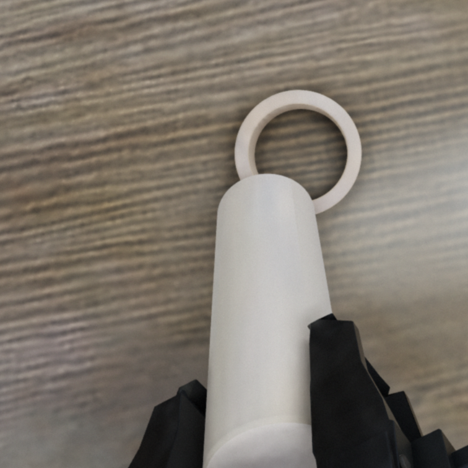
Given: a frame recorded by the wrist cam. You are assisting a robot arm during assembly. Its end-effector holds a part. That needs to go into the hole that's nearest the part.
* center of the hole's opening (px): (297, 152)
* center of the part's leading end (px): (266, 215)
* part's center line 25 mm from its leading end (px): (269, 265)
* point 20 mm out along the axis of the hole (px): (292, 149)
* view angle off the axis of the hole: 5 degrees
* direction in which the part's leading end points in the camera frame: [-0.12, -0.46, 0.88]
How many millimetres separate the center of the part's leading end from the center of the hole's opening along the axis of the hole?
Hard to tell from nearly end-on: probably 4 to 27 mm. A side view would settle it.
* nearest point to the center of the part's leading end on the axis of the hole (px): (295, 151)
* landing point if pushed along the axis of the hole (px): (270, 214)
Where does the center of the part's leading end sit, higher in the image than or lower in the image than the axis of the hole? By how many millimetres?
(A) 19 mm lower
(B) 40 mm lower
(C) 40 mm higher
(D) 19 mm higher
A
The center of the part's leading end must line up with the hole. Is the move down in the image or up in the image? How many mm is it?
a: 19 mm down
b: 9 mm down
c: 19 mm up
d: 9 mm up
c
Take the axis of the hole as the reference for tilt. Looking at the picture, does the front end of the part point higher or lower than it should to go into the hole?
higher
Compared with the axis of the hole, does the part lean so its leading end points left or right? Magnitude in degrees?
8 degrees left
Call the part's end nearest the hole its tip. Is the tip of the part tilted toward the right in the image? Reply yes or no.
no
